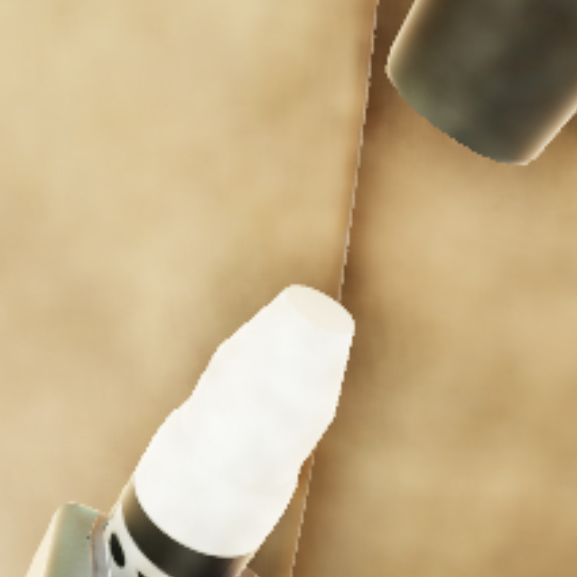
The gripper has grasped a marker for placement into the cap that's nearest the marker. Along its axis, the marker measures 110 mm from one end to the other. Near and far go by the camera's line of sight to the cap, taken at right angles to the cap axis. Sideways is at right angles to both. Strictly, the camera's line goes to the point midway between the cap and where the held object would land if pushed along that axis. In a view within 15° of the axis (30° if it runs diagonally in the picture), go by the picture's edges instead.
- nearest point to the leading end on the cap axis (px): [316, 319]

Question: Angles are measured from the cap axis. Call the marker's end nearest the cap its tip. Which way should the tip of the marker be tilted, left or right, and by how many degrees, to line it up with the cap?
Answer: Right, 4.1 degrees

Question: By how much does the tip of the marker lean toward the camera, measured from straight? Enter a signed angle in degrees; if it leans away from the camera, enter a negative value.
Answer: -9.9°

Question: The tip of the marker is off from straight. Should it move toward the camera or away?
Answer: toward

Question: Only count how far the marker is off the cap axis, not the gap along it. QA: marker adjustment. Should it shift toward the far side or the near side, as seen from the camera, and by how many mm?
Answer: Near side, 1.9 mm
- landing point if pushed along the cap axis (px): [462, 100]
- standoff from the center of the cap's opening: 26.6 mm
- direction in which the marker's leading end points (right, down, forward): [0.40, -0.81, -0.42]
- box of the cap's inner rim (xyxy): [388, 56, 531, 162]
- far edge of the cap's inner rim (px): [474, 87]
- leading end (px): [320, 309]
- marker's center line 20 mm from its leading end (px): [234, 449]
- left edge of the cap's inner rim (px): [391, 59]
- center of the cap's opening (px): [461, 107]
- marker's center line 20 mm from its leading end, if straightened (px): [235, 427]
